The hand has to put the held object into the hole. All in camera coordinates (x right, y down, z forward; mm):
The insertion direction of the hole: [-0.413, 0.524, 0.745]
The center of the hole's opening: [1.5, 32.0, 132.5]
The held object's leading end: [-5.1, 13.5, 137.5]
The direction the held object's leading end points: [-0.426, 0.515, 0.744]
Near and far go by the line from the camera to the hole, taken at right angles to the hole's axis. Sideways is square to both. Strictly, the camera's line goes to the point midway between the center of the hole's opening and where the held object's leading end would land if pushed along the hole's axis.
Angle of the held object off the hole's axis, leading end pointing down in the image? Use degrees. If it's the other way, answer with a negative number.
-1
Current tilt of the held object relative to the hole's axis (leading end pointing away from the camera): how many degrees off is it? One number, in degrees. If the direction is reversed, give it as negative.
0
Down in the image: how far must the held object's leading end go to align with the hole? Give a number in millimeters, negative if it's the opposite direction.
18.2
